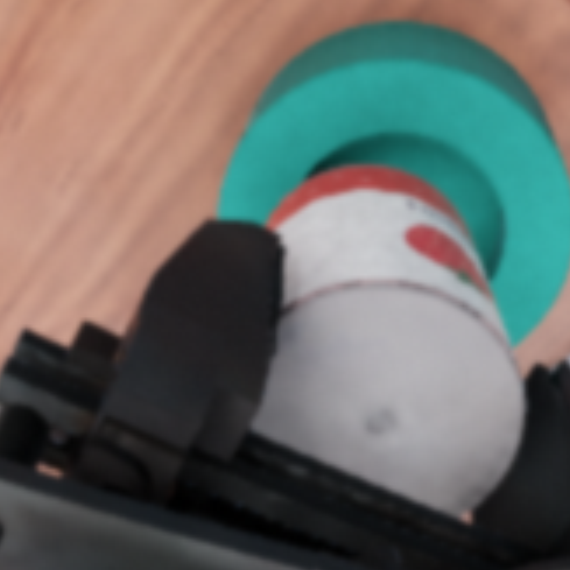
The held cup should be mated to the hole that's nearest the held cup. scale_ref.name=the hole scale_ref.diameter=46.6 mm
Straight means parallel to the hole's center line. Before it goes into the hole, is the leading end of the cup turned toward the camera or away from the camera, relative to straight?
away
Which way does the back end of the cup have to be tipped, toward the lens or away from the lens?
Away from the lens
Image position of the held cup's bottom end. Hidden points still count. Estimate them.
[364, 267]
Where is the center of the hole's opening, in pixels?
[396, 235]
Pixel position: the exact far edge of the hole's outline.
[391, 330]
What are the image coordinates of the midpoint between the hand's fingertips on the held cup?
[381, 358]
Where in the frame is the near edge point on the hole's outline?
[403, 132]
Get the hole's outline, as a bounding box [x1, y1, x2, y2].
[288, 132, 505, 329]
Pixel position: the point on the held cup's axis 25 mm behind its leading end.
[368, 321]
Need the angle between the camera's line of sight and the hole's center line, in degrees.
25
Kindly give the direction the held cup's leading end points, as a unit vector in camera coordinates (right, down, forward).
[-0.07, -0.40, 0.91]
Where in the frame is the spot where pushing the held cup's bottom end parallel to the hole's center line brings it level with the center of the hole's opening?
[367, 232]
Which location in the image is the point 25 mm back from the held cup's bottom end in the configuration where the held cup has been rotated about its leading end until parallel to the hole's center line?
[359, 331]
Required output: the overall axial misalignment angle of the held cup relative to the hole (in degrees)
6
